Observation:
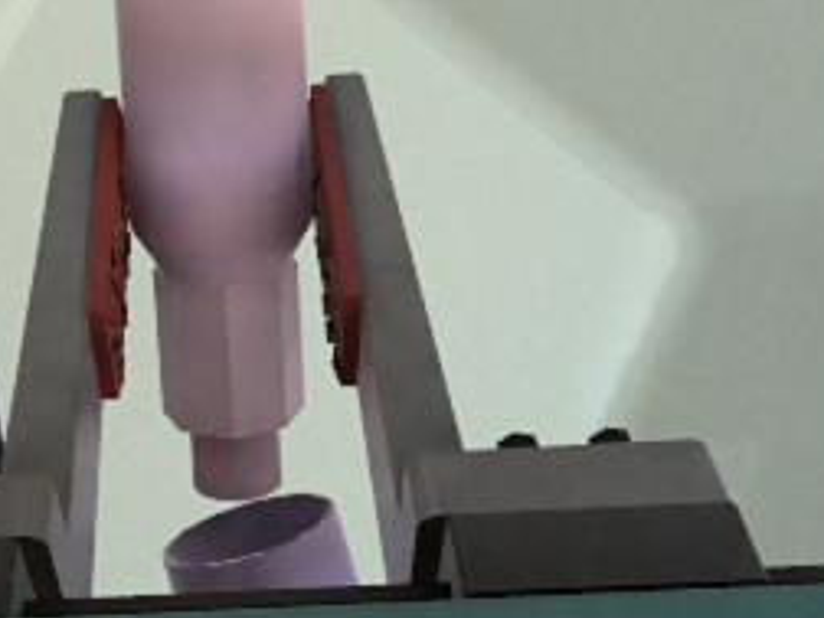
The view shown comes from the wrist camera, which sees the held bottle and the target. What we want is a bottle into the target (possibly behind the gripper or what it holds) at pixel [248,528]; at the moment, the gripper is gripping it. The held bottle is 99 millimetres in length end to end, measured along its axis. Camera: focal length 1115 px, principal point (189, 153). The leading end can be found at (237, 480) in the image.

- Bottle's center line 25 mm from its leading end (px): (227, 316)
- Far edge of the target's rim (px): (242, 506)
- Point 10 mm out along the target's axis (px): (227, 460)
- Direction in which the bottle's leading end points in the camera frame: [0.06, 0.98, 0.17]
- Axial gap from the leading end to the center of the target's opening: 5.6 mm
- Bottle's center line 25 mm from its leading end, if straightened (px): (188, 315)
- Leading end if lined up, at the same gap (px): (236, 490)
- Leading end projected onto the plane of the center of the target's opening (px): (248, 517)
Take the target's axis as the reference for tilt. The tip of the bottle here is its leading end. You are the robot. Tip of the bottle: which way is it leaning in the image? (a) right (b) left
b
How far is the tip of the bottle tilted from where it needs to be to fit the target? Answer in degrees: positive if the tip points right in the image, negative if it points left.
-12°
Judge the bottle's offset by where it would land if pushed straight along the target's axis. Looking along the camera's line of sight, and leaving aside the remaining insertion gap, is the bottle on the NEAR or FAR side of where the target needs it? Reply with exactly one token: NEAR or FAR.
FAR
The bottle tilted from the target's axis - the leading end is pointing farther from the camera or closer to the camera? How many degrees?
13° farther
